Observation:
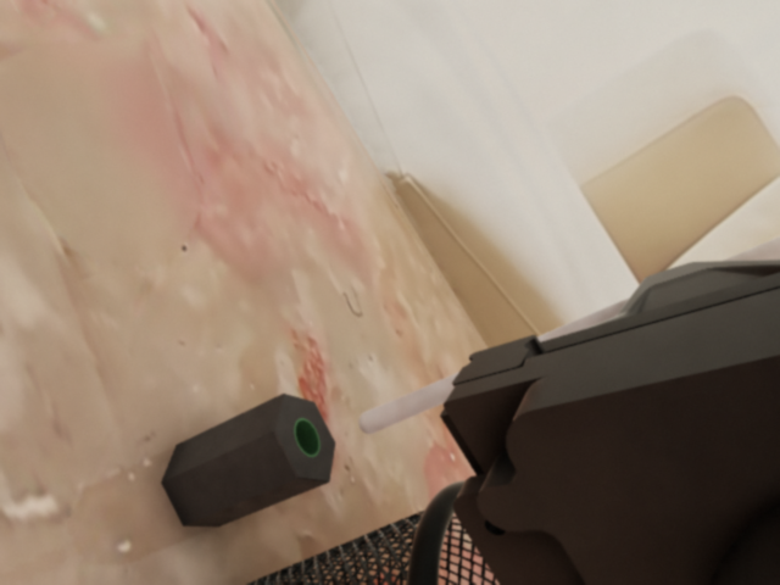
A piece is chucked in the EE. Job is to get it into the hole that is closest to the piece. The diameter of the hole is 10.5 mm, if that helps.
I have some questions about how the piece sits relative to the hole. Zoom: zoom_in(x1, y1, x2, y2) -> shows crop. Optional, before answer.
zoom_in(210, 340, 420, 550)
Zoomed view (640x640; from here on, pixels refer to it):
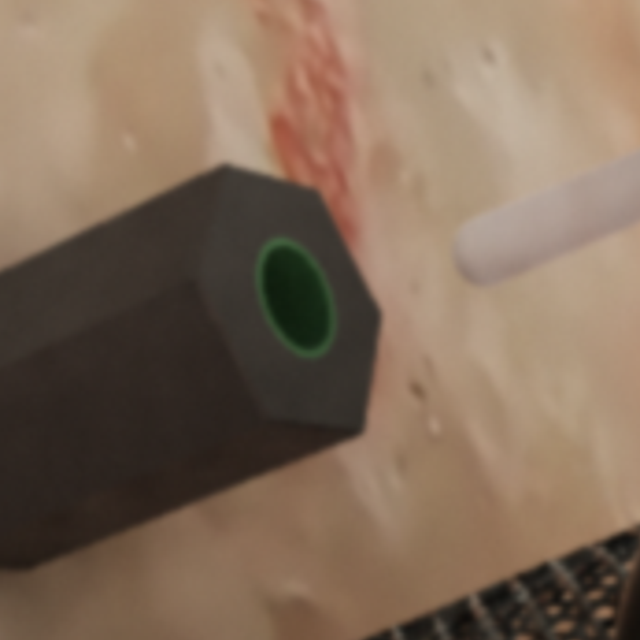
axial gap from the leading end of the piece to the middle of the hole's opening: 19.1 mm
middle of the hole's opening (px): (296, 297)
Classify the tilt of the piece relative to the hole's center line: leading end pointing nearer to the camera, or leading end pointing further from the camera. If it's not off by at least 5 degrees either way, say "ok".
ok
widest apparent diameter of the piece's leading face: 60 px
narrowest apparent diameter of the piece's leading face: 28 px
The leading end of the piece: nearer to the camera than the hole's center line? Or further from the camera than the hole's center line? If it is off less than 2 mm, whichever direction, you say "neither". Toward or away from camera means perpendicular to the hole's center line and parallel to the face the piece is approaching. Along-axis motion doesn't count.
nearer
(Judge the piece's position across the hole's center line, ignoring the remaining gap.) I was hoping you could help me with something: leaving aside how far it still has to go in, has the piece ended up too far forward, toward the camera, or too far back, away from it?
forward
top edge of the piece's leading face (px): (446, 235)
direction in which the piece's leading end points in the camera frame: [-0.83, 0.42, 0.38]
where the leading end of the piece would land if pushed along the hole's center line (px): (294, 334)
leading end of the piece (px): (457, 263)
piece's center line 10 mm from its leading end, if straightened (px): (548, 224)
